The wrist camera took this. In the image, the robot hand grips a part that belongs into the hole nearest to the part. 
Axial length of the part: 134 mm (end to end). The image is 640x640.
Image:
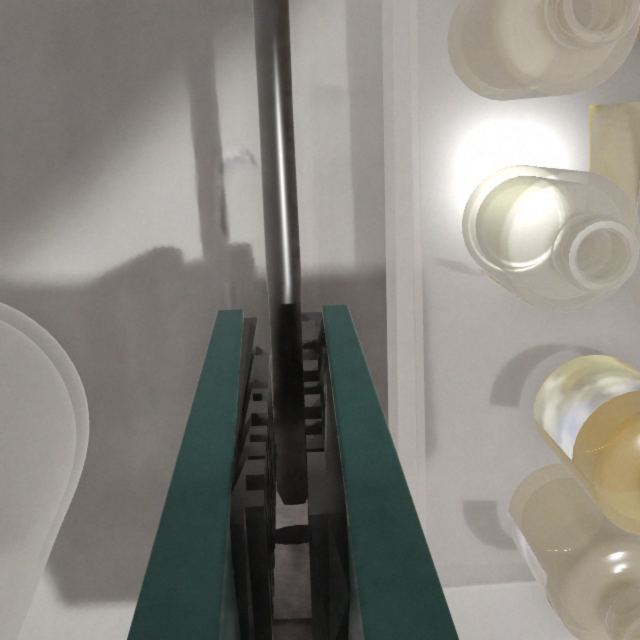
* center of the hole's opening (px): (297, 534)
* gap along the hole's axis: 2.4 mm
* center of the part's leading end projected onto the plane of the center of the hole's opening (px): (295, 515)
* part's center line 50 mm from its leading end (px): (281, 219)
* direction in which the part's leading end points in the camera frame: [0.03, 0.96, 0.27]

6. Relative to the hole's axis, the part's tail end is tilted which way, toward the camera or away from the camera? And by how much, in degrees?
toward, 1°
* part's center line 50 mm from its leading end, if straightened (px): (280, 218)

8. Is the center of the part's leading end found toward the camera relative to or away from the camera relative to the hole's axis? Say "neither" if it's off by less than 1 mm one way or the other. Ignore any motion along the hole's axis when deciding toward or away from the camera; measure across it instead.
away

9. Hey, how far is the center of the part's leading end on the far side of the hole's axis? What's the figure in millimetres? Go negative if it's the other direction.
6.3
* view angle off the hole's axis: 60°
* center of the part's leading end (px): (294, 503)
